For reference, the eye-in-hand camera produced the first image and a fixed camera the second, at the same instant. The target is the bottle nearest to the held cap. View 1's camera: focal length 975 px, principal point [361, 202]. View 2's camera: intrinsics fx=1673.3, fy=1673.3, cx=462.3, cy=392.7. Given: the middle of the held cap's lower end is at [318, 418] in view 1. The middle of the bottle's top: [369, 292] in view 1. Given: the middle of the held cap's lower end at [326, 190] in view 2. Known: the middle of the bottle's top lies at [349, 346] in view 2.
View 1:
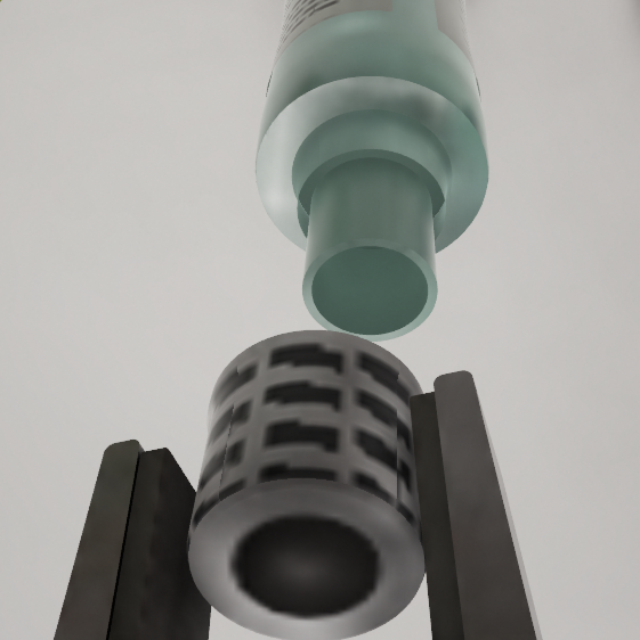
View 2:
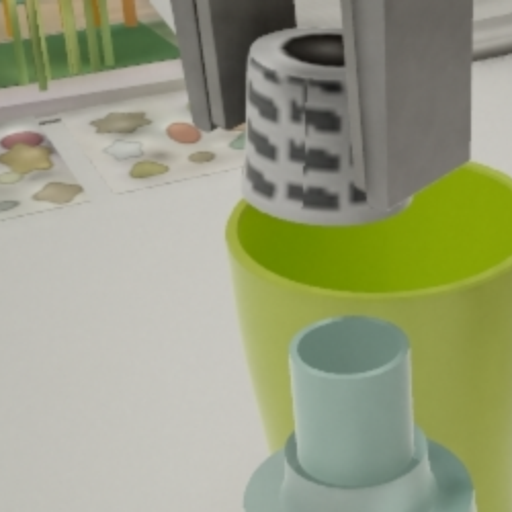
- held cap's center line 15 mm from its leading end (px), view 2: [330, 101]
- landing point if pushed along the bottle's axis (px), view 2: [336, 328]
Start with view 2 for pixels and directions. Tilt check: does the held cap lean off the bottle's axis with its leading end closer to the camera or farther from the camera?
closer
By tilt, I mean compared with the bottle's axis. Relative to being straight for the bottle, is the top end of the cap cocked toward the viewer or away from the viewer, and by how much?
Away from the viewer, 3°
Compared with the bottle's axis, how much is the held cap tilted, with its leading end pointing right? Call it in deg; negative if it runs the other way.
-5
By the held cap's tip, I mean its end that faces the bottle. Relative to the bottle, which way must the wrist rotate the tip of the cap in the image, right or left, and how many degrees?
Right, 5 degrees
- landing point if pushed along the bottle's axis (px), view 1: [327, 285]
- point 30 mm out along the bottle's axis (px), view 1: [367, 451]
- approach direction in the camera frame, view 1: [0.02, -0.58, 0.82]
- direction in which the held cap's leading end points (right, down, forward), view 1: [0.02, -0.49, 0.87]
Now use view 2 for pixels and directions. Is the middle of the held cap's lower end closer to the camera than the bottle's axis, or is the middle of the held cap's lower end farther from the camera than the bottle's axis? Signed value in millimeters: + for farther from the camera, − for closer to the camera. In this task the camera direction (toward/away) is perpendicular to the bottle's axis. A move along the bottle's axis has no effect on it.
+6
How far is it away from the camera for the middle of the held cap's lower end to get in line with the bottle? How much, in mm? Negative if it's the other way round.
-6
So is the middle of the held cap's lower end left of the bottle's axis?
yes
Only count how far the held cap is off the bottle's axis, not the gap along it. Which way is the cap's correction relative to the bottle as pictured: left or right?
Right
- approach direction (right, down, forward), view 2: [0.02, 0.84, 0.55]
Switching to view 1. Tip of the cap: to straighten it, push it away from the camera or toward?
Toward
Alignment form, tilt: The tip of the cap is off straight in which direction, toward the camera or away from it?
The tip is off straight by 6° away from the camera.
